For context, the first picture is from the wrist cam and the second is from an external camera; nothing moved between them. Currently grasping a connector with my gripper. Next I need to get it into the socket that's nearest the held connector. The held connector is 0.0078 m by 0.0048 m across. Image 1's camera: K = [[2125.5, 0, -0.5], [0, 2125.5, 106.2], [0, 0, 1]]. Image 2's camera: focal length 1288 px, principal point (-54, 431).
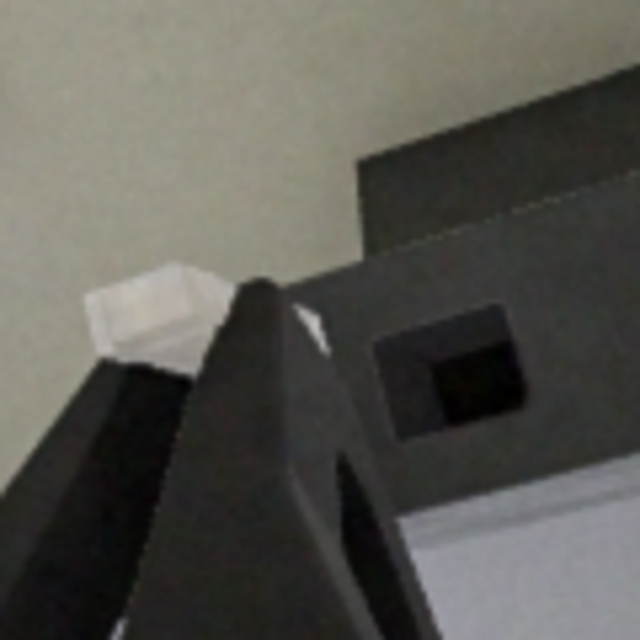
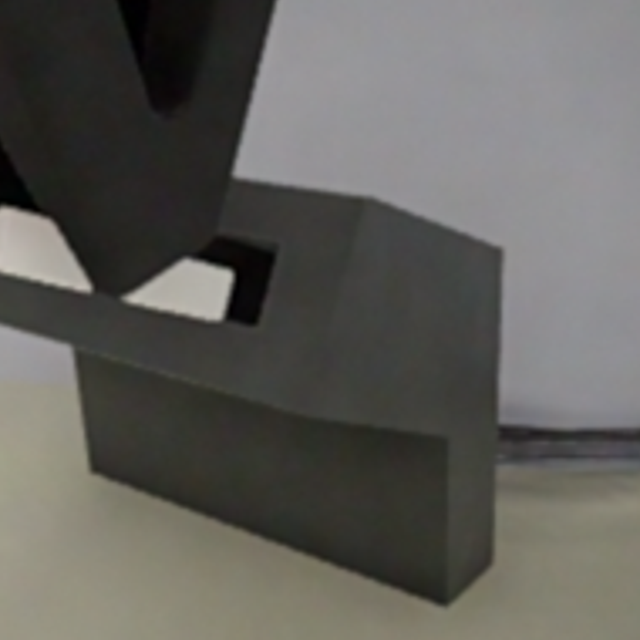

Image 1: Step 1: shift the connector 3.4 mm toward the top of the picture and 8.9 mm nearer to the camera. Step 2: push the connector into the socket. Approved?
Yes. It's already straight, so go ahead.
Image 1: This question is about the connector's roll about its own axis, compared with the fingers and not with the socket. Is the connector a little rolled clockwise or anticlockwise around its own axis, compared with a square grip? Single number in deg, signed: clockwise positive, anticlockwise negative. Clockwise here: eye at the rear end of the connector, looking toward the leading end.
-1
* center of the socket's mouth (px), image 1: (449, 372)
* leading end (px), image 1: (284, 354)
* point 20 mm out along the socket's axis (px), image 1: (381, 346)
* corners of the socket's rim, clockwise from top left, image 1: (369, 340), (502, 301), (532, 405), (397, 443)
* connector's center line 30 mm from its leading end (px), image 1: (143, 310)
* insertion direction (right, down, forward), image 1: [0.46, 0.22, 0.86]
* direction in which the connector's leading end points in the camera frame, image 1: [0.46, 0.21, 0.87]
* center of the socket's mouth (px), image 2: (222, 276)
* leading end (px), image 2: (196, 291)
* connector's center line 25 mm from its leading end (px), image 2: (23, 246)
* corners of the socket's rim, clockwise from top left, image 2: (189, 226), (280, 243), (257, 329), (168, 307)
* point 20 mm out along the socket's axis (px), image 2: (109, 246)
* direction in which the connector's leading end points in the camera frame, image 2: [0.72, 0.08, 0.69]
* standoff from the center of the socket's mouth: 16.4 mm
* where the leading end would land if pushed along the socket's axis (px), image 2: (286, 313)
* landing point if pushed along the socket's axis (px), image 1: (346, 375)
